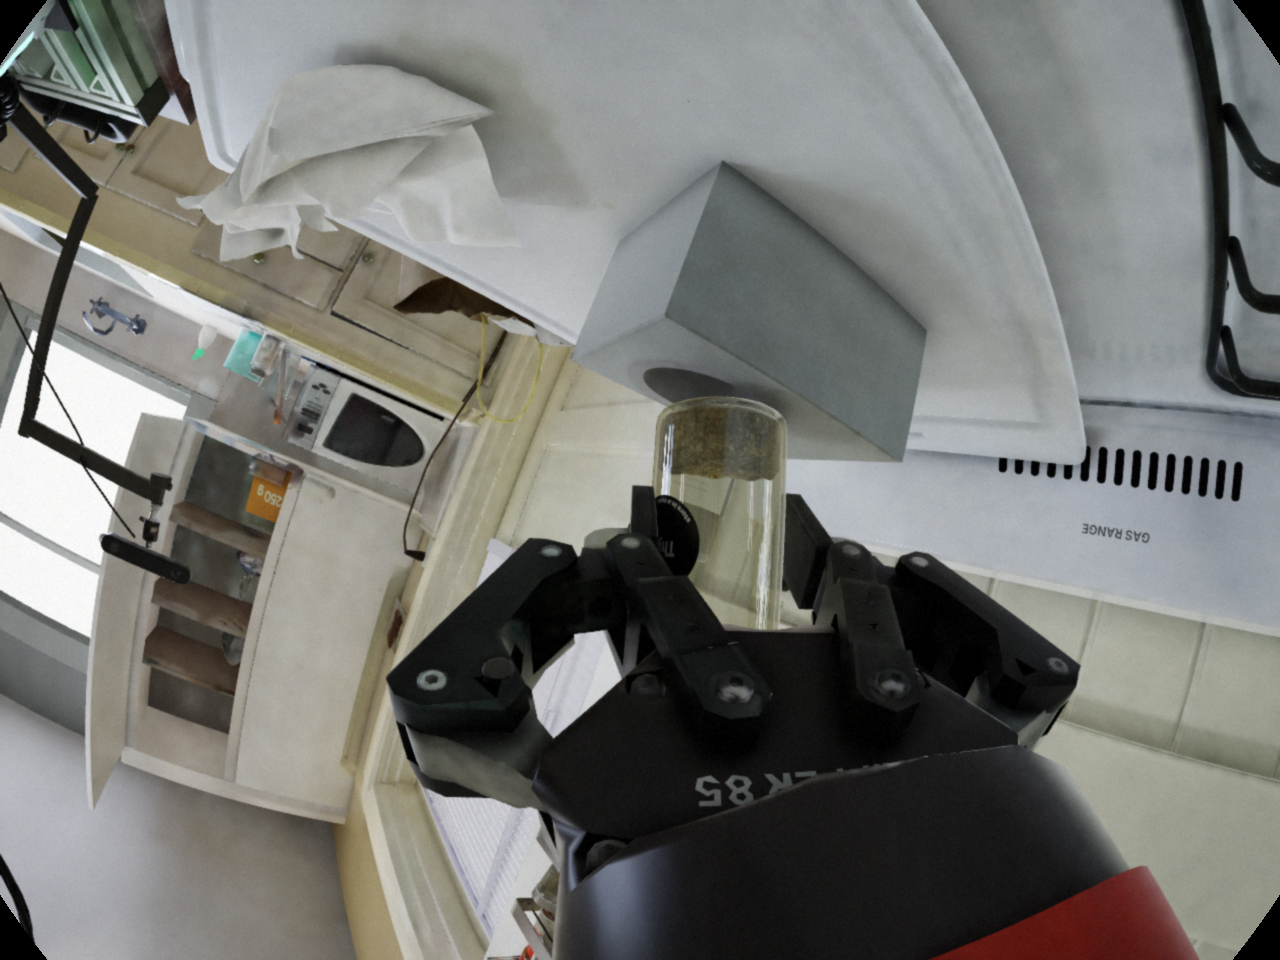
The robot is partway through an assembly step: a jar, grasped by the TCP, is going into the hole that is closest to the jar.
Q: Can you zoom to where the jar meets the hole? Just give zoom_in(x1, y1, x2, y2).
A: zoom_in(510, 220, 870, 580)
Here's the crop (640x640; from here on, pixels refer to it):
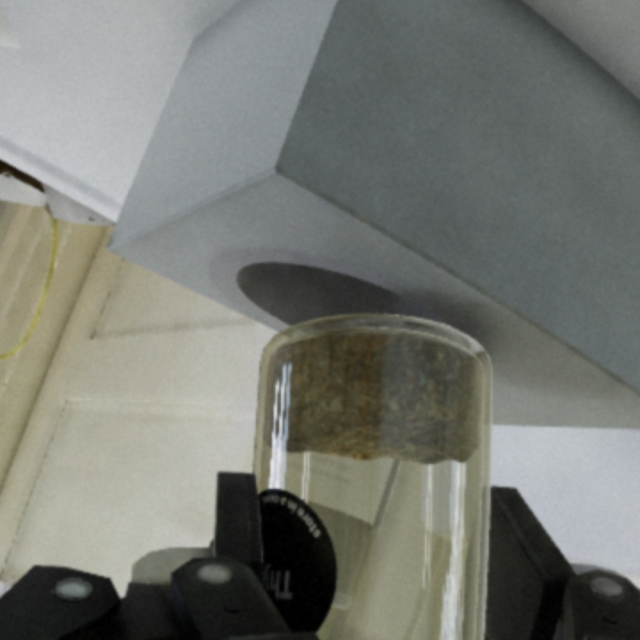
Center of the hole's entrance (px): [347, 315]
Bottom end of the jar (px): [377, 343]
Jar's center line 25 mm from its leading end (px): [371, 476]
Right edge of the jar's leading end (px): [481, 351]
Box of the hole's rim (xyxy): [236, 262, 460, 361]
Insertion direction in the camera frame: [0.33, -0.94, 0.11]
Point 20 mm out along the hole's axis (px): [316, 409]
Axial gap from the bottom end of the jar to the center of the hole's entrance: 6.5 mm
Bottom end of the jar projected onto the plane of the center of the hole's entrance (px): [387, 312]

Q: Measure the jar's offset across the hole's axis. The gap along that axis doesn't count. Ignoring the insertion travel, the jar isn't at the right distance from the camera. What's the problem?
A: It's too close to the camera.

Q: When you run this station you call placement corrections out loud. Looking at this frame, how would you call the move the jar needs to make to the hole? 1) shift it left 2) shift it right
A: 1

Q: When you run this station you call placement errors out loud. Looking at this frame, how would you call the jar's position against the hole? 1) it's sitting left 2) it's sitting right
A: 2

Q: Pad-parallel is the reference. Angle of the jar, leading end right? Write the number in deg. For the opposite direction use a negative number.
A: +1

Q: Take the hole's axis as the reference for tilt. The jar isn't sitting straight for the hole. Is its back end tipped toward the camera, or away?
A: Toward

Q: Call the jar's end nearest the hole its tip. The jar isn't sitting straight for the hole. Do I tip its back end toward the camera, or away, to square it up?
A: Away

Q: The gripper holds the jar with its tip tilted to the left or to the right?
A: The tip is tilted to the left.
